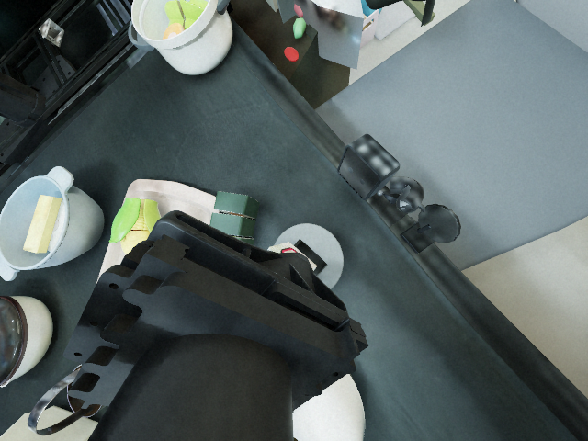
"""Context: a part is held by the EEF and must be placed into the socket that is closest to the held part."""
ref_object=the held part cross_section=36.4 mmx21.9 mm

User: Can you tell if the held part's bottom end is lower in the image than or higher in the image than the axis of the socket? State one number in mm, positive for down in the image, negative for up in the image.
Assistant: 2

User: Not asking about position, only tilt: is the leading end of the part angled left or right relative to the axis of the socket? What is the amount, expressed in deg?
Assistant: Unclear from this view: probably between 5° left and 37° right. A closer look or another angle would help.

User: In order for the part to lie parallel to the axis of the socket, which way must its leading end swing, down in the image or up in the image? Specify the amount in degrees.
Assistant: Can't tell exactly from this view: somewhere between 2° up and 40° down. A closer look or another angle would help.

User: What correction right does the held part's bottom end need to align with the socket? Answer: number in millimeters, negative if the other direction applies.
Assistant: 8

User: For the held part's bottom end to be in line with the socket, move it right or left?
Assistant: right

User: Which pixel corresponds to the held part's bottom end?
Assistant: [297, 261]

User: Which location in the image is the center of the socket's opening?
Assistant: [305, 259]

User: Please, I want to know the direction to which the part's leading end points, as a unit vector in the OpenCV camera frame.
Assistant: [0.43, -0.02, 0.90]

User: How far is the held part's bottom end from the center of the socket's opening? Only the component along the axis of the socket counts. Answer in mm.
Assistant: Hard to tell from nearly end-on: about 2 to 23 mm. A look from the side would help.

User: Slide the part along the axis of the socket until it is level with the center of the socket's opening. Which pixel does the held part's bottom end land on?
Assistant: [298, 261]
